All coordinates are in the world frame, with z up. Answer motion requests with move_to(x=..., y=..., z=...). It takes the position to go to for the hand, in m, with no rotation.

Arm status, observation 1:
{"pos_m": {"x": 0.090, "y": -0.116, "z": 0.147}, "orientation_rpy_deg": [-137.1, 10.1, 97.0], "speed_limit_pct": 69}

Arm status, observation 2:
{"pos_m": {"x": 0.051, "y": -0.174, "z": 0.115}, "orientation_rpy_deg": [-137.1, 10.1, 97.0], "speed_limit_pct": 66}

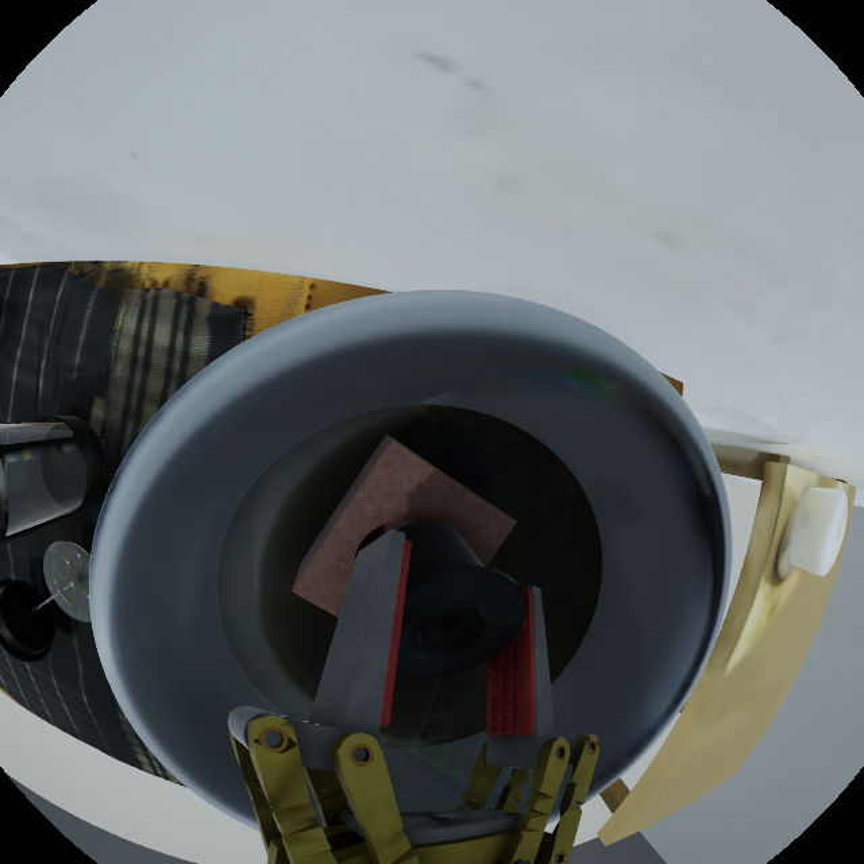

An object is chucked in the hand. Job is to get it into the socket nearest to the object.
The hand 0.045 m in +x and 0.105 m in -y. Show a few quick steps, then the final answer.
Now at {"x": 0.051, "y": -0.174, "z": 0.115}
Move by {"x": 0.045, "y": -0.105, "z": 0.000}
x: 0.051 + 0.045 = 0.096
y: -0.174 - 0.105 = -0.279
z: 0.115 + 0.000 = 0.115
Answer: move_to(x=0.096, y=-0.279, z=0.115)

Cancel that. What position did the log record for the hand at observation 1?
{"x": 0.090, "y": -0.116, "z": 0.147}
